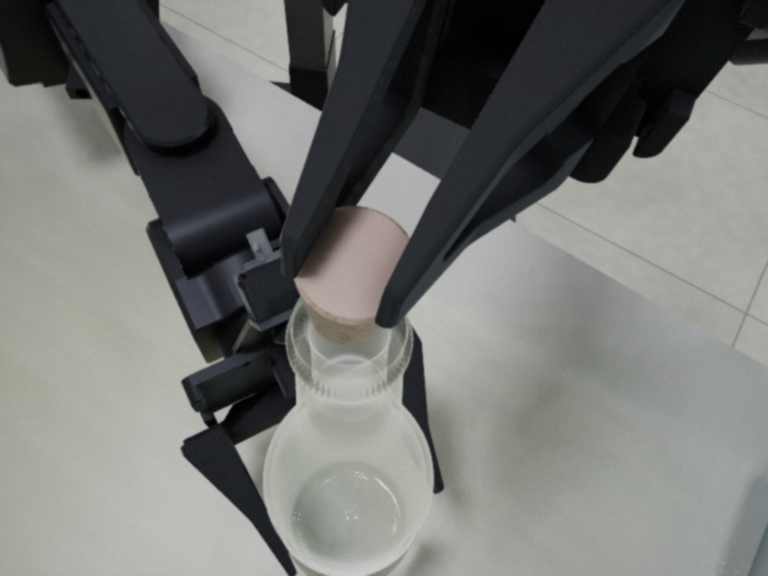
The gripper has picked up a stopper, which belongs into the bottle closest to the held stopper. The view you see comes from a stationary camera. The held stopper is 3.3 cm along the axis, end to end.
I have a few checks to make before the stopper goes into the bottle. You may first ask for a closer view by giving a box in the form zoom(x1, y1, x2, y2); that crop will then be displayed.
zoom(270, 110, 560, 400)
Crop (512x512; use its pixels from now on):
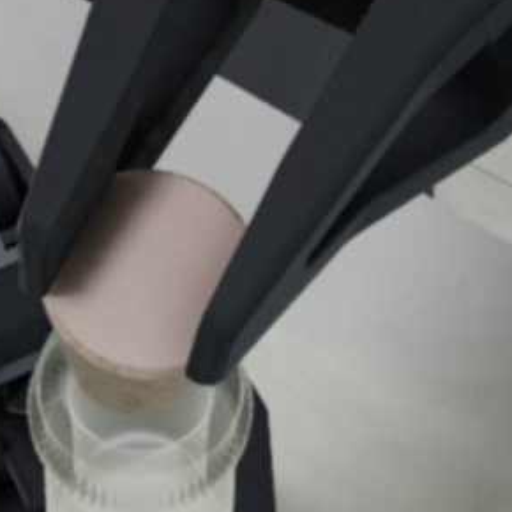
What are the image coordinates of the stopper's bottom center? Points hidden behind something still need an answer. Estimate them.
(135,354)
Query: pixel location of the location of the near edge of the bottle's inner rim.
(141,449)
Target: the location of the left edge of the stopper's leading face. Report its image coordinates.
(69,353)
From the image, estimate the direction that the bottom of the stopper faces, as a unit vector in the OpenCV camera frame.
[-0.10, 0.30, 0.95]
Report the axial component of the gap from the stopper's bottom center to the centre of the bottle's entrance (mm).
6 mm
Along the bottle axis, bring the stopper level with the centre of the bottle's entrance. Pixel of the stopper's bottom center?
(135,373)
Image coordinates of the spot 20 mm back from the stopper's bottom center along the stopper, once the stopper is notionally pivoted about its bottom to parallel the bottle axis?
(134,274)
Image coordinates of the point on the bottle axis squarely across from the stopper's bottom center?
(140,353)
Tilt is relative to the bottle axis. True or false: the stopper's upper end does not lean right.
false
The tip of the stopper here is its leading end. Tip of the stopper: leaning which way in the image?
Left
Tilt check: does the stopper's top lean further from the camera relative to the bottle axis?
no
